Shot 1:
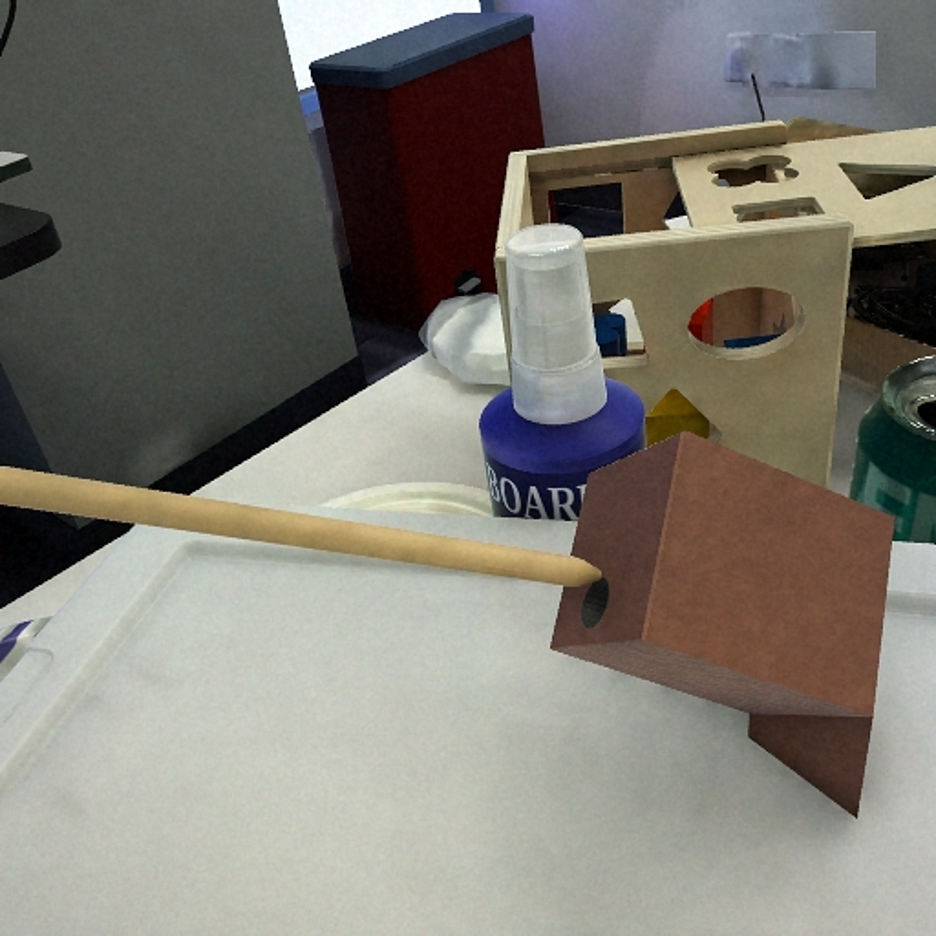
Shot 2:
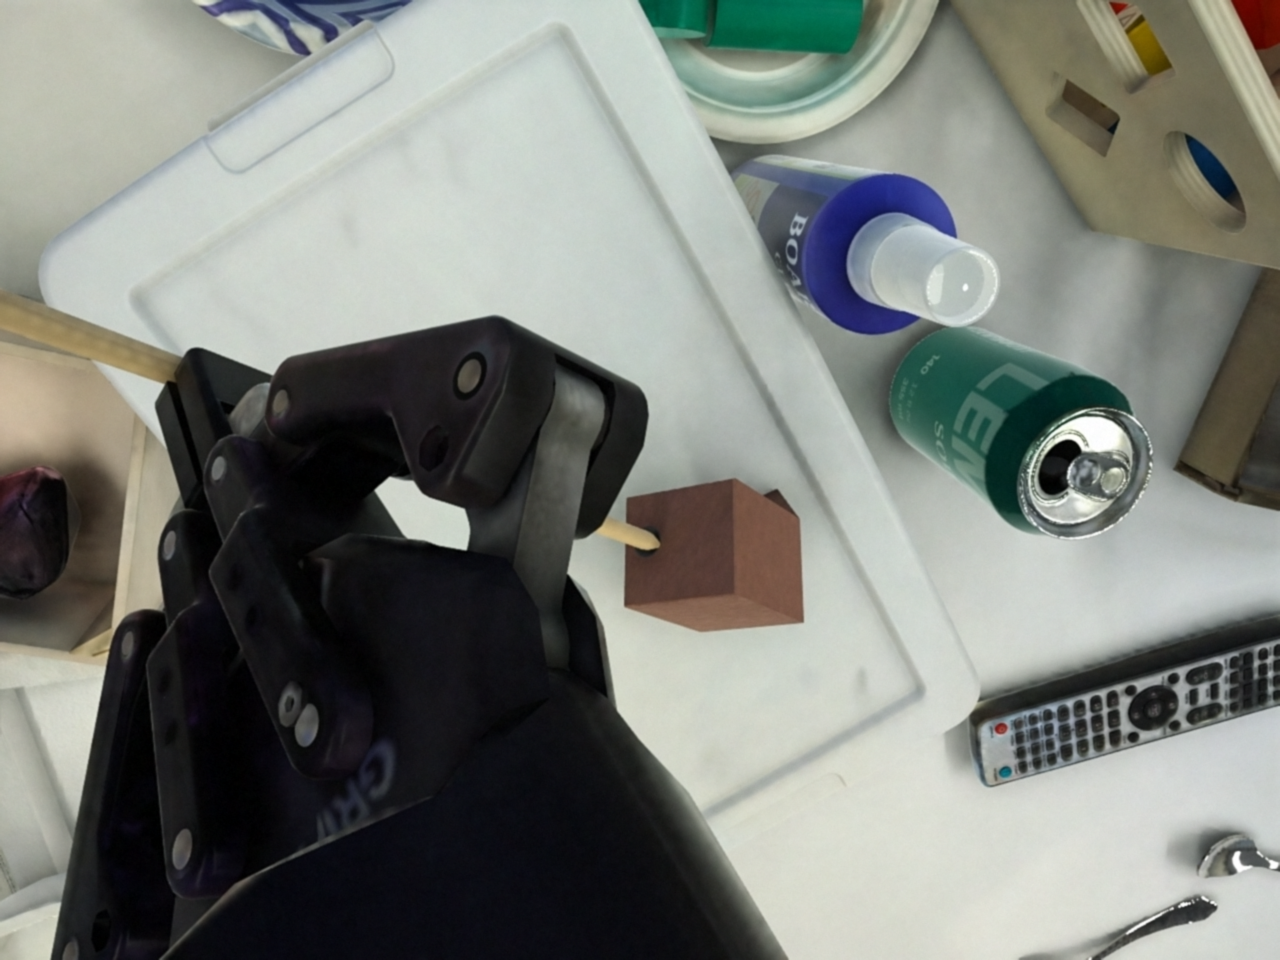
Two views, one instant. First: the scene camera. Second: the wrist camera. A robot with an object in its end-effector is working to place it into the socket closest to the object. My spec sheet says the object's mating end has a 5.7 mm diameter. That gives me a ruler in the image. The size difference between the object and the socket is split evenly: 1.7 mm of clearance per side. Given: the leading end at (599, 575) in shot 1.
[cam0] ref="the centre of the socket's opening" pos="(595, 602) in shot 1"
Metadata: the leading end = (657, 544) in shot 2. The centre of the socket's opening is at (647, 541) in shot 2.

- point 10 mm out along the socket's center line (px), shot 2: (629, 533)
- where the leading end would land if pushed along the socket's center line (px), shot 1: (605, 577)
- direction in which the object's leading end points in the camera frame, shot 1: [0.94, 0.17, 0.30]
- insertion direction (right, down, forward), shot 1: [0.90, 0.34, 0.28]
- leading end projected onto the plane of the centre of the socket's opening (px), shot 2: (659, 545)
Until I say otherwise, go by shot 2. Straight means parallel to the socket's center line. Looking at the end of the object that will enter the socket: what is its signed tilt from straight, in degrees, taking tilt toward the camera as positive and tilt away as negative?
9°
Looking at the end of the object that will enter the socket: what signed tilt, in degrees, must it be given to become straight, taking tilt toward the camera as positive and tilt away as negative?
-9°
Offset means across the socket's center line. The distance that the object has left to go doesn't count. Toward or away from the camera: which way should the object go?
Away from the camera
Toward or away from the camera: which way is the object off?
Toward the camera
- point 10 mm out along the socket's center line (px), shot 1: (548, 586)
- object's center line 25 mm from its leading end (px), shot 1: (474, 556)
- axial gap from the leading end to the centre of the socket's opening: 1.4 mm
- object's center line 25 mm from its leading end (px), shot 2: (600, 524)
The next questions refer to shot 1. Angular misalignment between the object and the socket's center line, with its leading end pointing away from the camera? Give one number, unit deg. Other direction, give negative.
1
